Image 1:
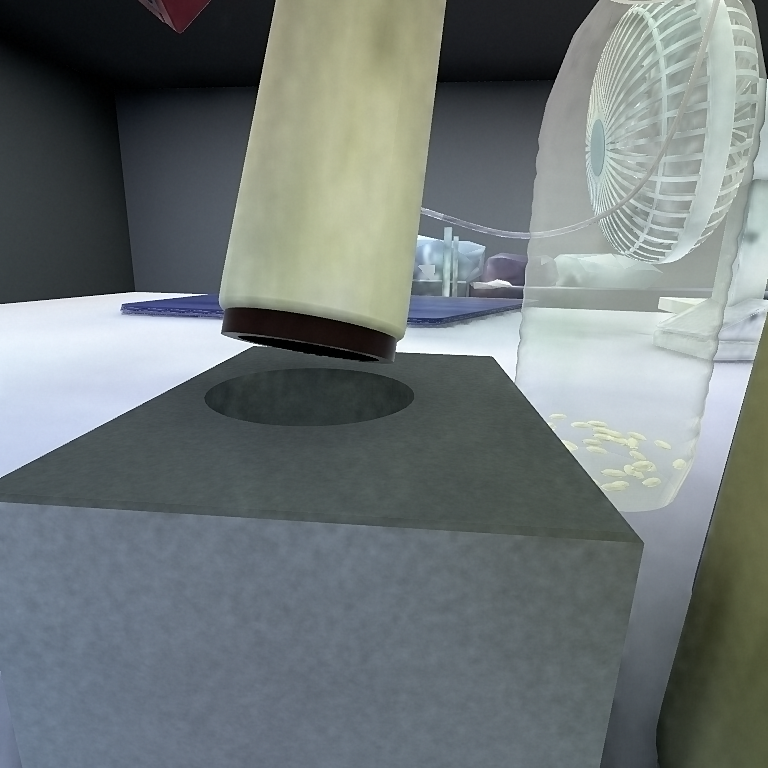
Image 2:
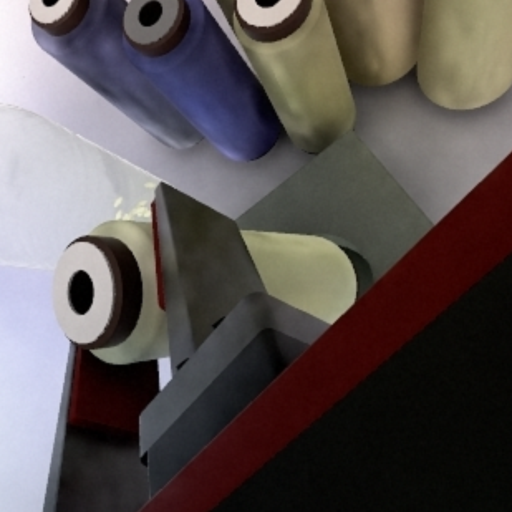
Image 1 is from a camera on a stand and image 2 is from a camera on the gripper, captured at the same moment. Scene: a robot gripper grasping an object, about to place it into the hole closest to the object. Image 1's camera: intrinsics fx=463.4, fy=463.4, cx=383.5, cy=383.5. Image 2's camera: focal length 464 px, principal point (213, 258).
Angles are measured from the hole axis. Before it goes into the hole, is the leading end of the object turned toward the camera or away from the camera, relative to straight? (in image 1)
toward
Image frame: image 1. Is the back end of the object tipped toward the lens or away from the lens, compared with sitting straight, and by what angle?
Away from the lens, 15°
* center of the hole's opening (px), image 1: (312, 391)
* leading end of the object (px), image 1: (310, 349)
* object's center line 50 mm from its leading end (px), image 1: (344, 136)
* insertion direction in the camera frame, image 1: [-0.03, 0.97, 0.26]
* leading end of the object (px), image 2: (315, 285)
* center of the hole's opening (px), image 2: (318, 285)
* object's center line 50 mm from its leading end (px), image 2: (250, 287)
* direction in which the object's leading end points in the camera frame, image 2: [0.63, 0.03, 0.77]
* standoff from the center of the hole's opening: 9.9 mm
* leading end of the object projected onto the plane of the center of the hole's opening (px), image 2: (319, 286)
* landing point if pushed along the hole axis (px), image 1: (310, 391)
